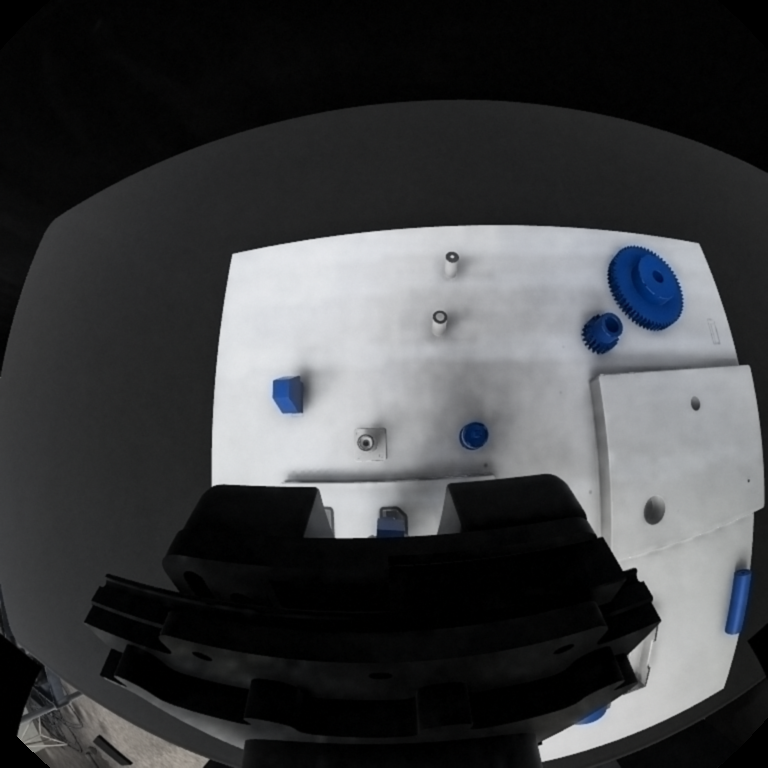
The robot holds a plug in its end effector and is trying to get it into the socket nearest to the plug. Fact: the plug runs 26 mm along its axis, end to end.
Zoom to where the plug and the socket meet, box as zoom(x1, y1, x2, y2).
zoom(340, 460, 440, 560)
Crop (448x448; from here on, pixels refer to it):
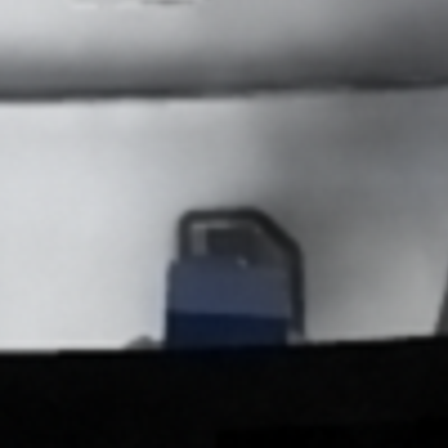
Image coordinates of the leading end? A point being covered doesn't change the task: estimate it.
[218, 322]
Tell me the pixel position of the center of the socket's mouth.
[238, 305]
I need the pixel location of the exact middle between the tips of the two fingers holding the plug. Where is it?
[212, 368]
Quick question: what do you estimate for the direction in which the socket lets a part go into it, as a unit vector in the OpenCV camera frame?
[0.11, 0.23, 0.97]
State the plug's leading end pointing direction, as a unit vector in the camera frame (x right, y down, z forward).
[0.00, 0.07, 1.00]
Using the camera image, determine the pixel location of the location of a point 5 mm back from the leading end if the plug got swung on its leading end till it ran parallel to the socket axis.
[213, 330]
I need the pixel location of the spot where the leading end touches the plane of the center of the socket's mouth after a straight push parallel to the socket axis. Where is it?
[220, 318]
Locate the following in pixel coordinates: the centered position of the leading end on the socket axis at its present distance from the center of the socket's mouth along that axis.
[236, 309]
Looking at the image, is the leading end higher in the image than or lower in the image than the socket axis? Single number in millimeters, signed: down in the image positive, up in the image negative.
+1.5
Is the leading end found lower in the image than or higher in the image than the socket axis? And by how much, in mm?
lower, 1.5 mm
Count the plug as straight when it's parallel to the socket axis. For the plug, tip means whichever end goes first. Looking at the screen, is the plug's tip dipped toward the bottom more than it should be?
No
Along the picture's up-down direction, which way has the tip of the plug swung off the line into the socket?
Upward
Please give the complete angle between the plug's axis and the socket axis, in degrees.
11.2°
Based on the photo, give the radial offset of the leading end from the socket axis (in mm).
2.6 mm
